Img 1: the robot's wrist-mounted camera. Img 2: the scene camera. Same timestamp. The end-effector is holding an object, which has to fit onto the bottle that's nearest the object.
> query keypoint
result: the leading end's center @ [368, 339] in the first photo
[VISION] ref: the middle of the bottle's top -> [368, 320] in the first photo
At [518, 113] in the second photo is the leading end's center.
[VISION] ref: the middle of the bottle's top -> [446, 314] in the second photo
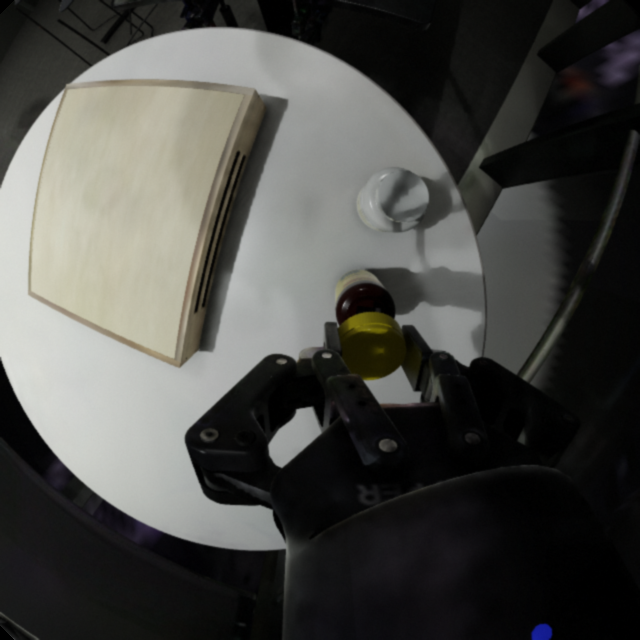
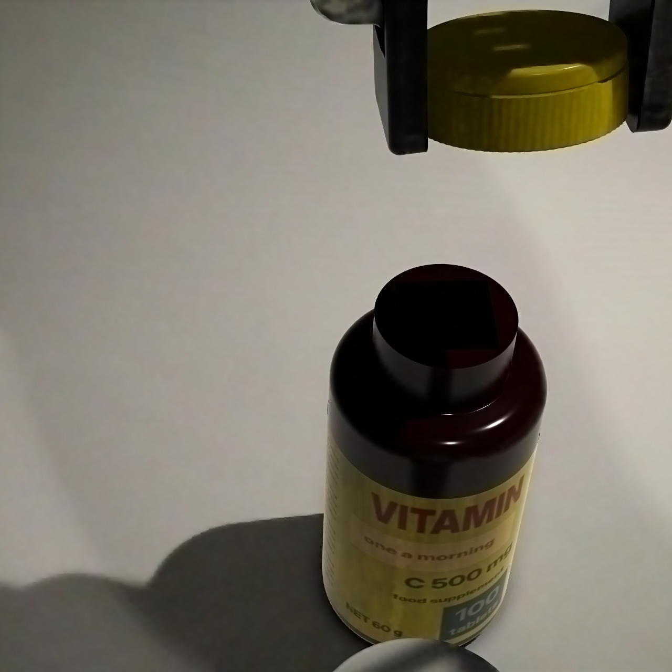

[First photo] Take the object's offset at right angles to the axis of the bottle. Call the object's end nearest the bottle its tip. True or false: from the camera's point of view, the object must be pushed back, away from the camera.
True
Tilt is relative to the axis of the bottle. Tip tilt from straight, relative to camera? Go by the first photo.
19° toward the camera.
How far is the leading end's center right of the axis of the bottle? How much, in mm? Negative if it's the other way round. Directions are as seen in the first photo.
-4.3
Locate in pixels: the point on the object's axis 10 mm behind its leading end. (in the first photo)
[370, 351]
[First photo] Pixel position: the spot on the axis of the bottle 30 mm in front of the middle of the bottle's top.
[373, 333]
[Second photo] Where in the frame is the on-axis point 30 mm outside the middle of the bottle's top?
[458, 214]
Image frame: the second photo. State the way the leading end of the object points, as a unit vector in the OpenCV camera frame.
[0.08, 0.88, 0.48]
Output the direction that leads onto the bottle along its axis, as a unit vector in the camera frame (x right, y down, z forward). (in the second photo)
[-0.03, 0.68, 0.74]
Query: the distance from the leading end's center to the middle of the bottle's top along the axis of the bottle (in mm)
60.8 mm
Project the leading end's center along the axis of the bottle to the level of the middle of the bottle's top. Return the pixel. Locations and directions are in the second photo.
[484, 334]
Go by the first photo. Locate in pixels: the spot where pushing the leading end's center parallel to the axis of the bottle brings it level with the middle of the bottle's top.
[359, 311]
